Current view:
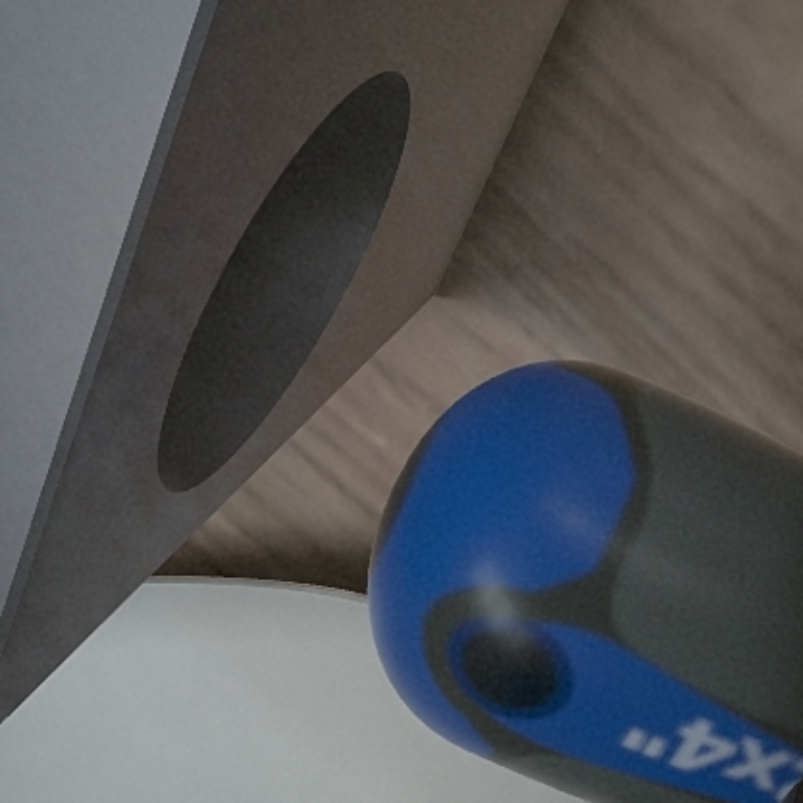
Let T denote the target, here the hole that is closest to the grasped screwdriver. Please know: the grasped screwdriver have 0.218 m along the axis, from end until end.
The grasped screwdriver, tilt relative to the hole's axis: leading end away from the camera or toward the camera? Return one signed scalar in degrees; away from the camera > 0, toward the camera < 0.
-5

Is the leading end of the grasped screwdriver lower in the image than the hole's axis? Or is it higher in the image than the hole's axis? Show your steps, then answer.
Leading end at (392, 488), hole at (295, 284)
Gap along the axis ≈ 17.0 mm
Pushed straight in, it lands at (228, 401)
Its miss has a component of 134.7 px down in the image
Scale that way ≈ 10.98 px/mm
Offset = 134.7 / 10.98 = 12.3 mm
Final answer: Lower

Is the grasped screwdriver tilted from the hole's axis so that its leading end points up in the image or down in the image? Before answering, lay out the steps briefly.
Leading end at (392, 488)
30 mm back along its center line: (686, 616)
If it were straight, that would be at (681, 642)
The difference has a component of 24.2 px up in the image
At about 10.93 px/mm, that's 24.2 / 10.93 = 2.2 mm
Its rear end leans asin(2.2 / 30) = 4° that way, so its leading end points down in the image
Final answer: Down

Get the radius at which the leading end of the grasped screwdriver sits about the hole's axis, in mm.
12.3 mm
